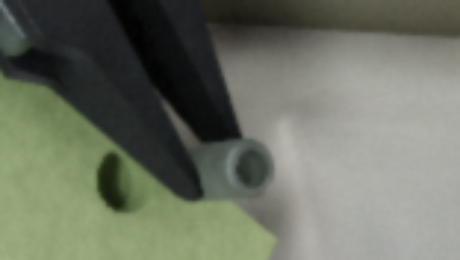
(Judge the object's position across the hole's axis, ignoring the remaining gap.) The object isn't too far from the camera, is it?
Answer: Yes, it is.
